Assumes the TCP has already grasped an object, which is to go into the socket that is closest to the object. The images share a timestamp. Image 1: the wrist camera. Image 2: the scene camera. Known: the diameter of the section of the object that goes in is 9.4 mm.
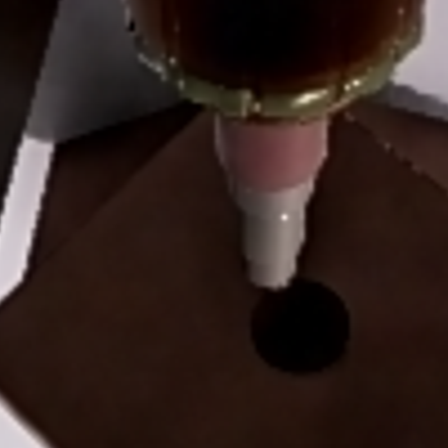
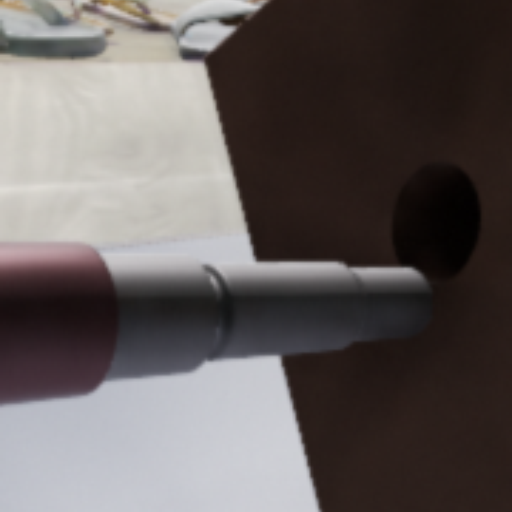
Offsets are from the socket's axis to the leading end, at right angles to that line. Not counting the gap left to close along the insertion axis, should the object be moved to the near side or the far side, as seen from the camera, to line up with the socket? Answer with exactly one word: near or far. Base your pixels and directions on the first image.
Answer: near

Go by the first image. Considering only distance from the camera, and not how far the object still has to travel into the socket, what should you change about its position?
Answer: Move it closer to the camera

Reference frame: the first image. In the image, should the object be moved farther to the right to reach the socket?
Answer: Yes

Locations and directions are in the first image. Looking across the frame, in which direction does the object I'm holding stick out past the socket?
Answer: To the left.

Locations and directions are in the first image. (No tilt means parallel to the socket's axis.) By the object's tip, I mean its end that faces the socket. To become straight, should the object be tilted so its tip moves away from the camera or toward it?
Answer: It should be tilted so its tip moves away from the camera.

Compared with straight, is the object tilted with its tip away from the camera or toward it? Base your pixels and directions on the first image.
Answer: It's tilted with its tip toward the camera.

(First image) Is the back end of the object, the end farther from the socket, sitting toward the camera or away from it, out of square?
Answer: Away from it
